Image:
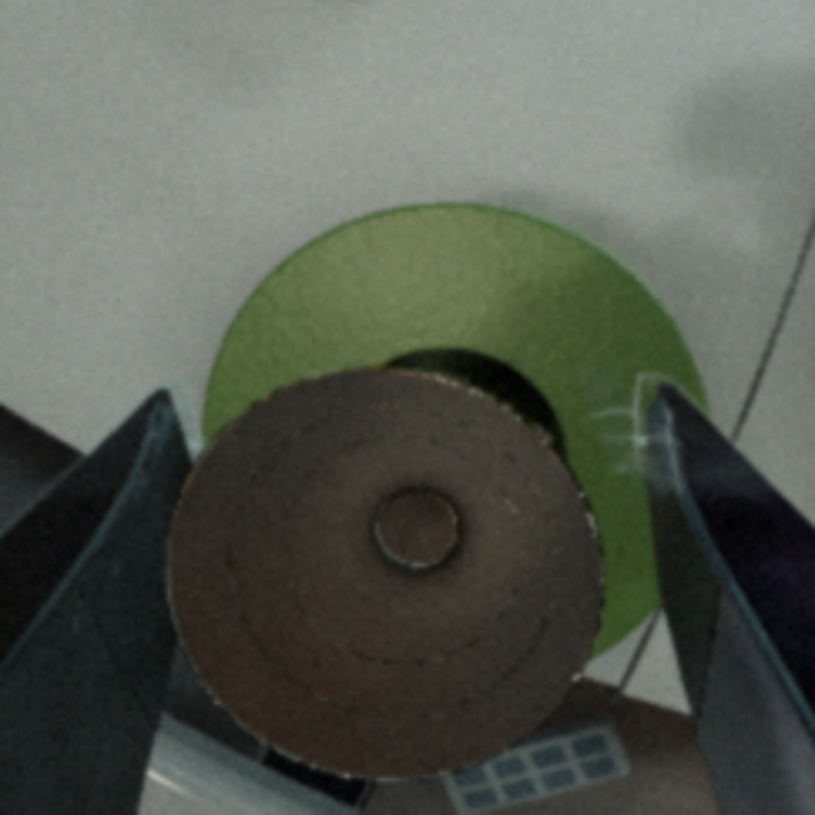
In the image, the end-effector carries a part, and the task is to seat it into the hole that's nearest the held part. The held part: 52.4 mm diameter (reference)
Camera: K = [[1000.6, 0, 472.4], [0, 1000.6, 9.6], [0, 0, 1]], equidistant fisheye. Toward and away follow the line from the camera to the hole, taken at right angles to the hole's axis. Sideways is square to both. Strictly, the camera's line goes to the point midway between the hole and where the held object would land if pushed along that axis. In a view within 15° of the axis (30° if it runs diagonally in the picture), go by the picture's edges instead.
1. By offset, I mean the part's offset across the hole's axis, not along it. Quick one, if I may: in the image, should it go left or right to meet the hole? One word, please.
left
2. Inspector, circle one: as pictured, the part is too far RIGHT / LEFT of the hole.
Right
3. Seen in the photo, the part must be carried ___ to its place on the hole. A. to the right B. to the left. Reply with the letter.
B
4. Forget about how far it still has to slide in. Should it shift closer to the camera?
Yes
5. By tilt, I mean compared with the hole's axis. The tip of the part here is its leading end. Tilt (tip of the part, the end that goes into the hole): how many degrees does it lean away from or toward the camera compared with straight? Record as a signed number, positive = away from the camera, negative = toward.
14°
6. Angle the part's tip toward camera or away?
toward
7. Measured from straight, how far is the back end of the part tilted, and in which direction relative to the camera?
14°, toward the camera
